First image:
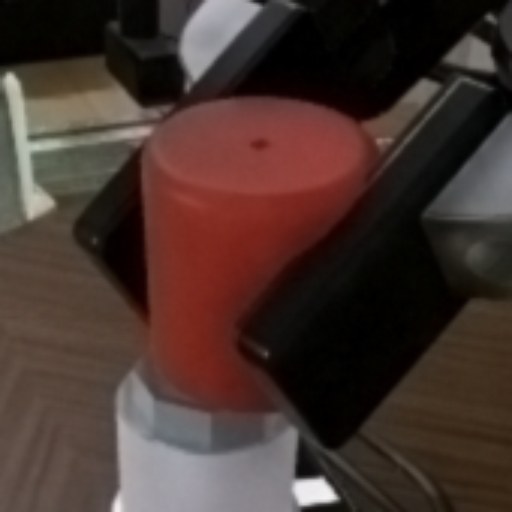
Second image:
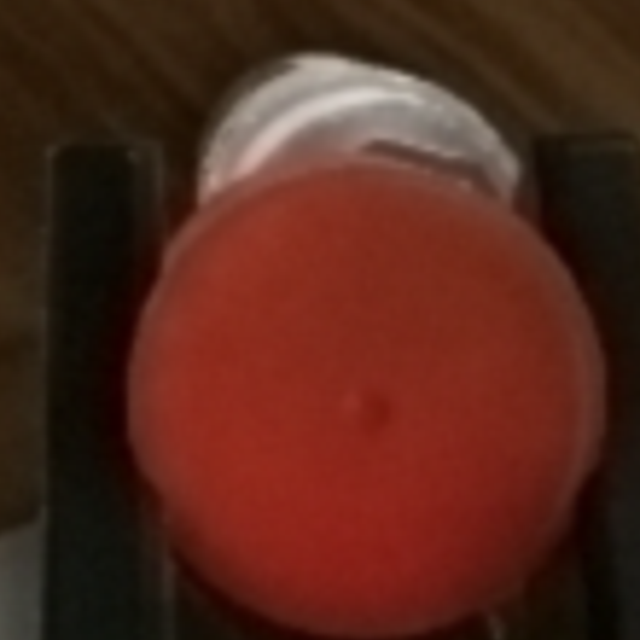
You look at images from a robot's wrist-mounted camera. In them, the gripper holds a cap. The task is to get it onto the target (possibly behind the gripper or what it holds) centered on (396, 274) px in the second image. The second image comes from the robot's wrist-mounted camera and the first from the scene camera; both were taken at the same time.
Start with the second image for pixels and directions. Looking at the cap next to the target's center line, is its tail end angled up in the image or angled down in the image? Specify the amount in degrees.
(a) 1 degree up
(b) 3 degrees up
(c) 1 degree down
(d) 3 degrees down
b
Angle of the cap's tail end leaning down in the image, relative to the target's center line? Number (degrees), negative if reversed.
-3
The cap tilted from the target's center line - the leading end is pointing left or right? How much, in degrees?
Right, 1 degree
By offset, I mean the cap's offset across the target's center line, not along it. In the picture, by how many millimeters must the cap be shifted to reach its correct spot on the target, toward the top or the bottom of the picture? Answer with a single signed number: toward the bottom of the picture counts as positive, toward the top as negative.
-4.6 mm
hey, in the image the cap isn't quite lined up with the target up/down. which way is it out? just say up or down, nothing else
down
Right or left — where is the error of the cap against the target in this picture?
Left
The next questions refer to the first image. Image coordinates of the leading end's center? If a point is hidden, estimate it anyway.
(259, 348)
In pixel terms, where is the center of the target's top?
(208, 368)
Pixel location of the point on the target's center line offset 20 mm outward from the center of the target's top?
(210, 220)
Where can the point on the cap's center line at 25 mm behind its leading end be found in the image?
(262, 156)
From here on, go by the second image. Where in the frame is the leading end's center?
(336, 349)
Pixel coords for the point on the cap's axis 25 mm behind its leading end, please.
(366, 404)
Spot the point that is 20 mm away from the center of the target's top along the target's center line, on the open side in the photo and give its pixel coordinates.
(432, 319)
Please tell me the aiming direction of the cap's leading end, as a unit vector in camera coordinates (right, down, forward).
[0.01, -0.08, 1.00]
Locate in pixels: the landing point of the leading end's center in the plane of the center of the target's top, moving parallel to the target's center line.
(332, 340)
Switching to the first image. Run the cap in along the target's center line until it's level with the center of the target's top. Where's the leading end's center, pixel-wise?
(258, 371)
